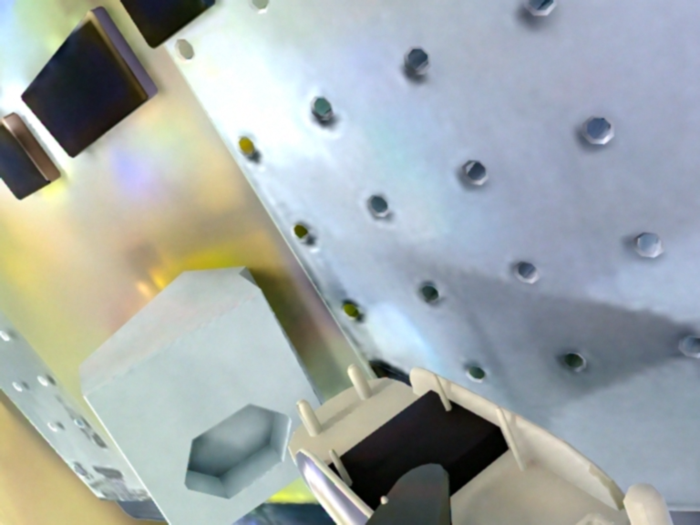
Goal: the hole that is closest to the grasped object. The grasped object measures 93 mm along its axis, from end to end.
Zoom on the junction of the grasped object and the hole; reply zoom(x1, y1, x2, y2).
zoom(110, 125, 510, 525)
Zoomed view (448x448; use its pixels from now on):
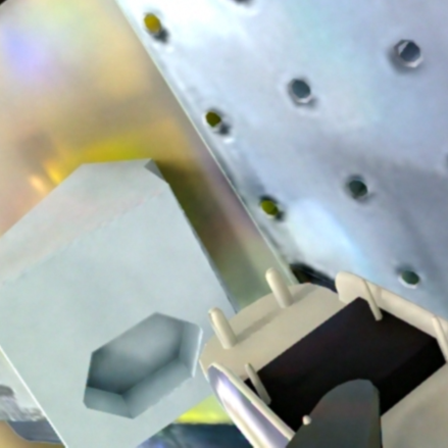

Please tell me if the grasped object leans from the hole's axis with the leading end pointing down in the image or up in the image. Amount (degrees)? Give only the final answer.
Down, 1°

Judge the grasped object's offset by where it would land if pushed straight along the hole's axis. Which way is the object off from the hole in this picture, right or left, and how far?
Right, 16 mm

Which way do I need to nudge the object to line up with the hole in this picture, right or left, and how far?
Left, 16 mm

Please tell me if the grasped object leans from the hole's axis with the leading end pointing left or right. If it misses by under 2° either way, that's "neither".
Left

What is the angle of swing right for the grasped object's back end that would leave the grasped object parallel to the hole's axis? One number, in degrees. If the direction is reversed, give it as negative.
-3

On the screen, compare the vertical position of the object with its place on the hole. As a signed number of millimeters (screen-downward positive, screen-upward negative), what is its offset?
-16 mm

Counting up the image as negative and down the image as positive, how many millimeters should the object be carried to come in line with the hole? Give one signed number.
+16 mm
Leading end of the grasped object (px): [243, 313]
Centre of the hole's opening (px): [144, 365]
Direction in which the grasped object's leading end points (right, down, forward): [-0.44, -0.13, 0.89]
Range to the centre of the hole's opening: 17.3 cm
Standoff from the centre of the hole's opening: 17 mm
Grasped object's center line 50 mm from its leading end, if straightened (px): [372, 435]
